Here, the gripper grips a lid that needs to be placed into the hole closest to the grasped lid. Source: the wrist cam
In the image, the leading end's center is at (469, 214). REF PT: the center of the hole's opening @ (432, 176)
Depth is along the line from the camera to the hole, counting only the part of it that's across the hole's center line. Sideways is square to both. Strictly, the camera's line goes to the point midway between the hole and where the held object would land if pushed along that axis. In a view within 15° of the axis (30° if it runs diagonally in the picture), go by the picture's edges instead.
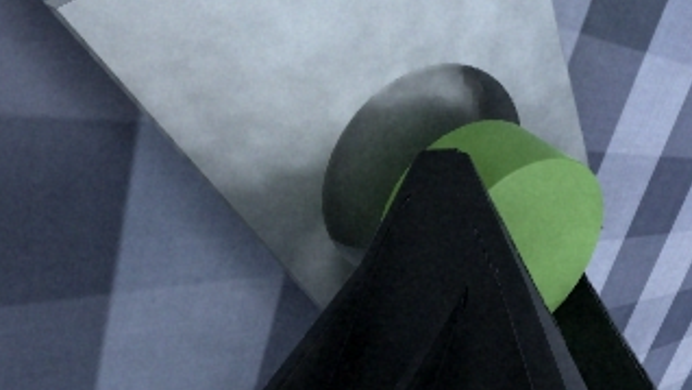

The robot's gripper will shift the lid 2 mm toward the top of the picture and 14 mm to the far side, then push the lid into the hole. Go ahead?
No. That move goes the wrong way. Move the lid 2 mm toward the top of the picture and 14 mm to the near side. Then push it straight in.
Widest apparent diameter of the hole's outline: 234 px
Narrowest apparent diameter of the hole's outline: 172 px
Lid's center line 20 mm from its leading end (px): (520, 256)
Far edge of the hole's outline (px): (490, 222)
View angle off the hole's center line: 43°
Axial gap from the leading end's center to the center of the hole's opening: 4 mm
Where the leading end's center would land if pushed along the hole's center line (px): (460, 207)
